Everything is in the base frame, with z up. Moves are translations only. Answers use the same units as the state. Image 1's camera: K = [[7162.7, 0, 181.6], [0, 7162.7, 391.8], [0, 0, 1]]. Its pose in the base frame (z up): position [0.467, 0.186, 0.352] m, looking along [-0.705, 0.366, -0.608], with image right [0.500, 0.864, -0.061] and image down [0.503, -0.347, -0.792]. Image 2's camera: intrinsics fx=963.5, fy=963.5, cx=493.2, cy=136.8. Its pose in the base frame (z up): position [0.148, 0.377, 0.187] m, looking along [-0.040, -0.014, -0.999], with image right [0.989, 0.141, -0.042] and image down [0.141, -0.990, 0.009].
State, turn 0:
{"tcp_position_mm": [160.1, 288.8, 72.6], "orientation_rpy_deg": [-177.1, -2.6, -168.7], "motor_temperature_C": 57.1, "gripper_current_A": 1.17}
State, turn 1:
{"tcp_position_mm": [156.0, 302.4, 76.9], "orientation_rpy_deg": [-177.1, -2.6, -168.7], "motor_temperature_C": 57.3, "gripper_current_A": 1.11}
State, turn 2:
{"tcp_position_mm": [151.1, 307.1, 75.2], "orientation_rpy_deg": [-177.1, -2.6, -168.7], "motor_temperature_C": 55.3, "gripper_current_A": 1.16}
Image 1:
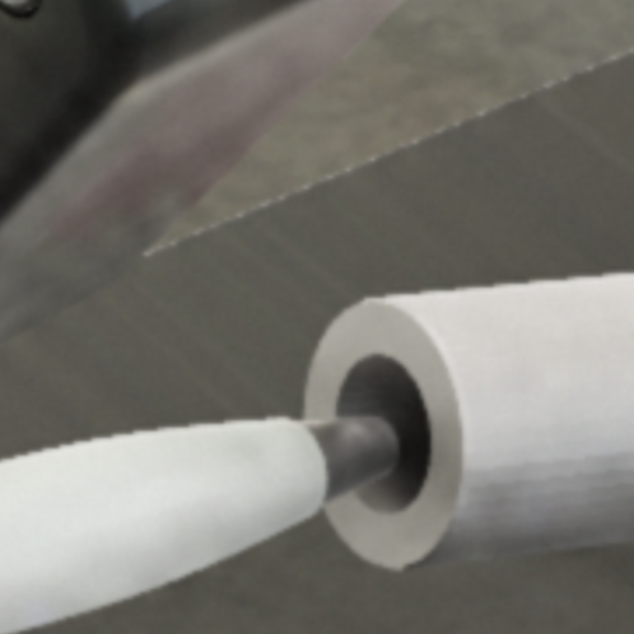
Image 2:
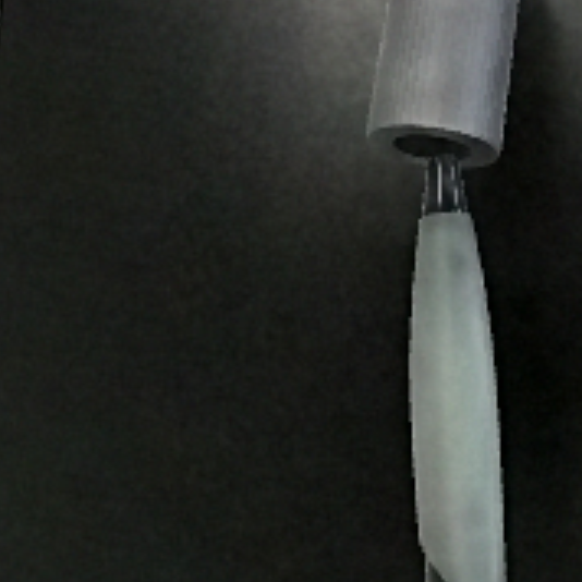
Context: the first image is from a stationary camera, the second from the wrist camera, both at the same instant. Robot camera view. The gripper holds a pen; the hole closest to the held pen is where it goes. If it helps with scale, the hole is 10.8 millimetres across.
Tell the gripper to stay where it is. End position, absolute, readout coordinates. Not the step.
[151.1, 307.1, 75.2]

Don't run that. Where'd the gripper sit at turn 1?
[156.0, 302.4, 76.9]

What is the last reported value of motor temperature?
55.3 C
